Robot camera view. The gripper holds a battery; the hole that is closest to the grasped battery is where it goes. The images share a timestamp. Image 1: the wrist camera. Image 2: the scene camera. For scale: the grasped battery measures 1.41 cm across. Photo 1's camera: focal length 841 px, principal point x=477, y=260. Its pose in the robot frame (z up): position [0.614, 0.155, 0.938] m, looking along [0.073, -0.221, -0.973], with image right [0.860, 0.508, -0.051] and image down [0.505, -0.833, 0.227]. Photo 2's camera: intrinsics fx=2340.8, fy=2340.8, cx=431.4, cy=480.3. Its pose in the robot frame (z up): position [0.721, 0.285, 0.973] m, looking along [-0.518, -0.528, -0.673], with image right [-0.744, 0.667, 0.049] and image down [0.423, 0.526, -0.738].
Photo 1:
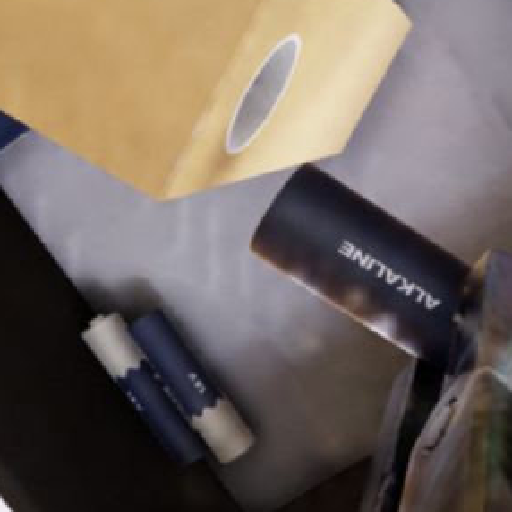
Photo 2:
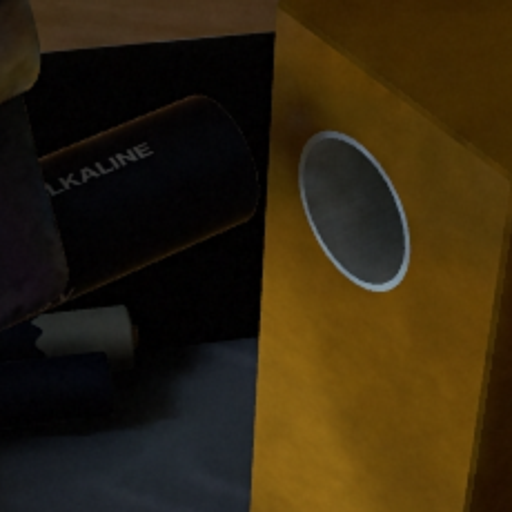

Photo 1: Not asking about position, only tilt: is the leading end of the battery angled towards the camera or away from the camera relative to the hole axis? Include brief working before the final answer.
If it were straight, the battery would be seen about 81° from end-on
It's seen about 83° from end-on
Its tail end leans 83 - 81 = 2° away from the camera, so its leading end points towards the camera
Final answer: Towards

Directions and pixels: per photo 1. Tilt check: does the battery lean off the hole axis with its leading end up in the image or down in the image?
Up

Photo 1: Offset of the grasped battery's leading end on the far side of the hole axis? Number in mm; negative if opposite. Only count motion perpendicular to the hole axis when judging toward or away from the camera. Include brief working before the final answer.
Photo 1: leading end at x=277, y=205, hole at x=264, y=95
Photo 2: leading end at x=221, y=157, hole at x=353, y=212
Let g be the gap along the axis, d the offset away from photo 1's camera, and s the offset downward in photo 1
s ≈ 11.6 mm
In photo 1 it looks 8.2 mm out along the axis: 0.97 g + 0.23 d - 0.01 s = 8.2
In photo 2 it looks -11.0 mm across the axis (down is positive): 0.54 d - 0.84 s = -11.0
Solving: g = 9.1 mm, d = -2.3 mm
Final answer: -2.3
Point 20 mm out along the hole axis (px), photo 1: x=395, y=172
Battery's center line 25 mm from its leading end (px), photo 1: x=438, y=307
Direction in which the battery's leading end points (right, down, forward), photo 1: [-0.84, -0.54, -0.11]
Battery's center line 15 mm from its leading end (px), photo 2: x=100, y=209
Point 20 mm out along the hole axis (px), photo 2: x=202, y=283
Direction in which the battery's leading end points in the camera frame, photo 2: [0.78, -0.42, 0.47]
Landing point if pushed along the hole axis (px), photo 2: x=289, y=127
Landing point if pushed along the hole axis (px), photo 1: x=215, y=169
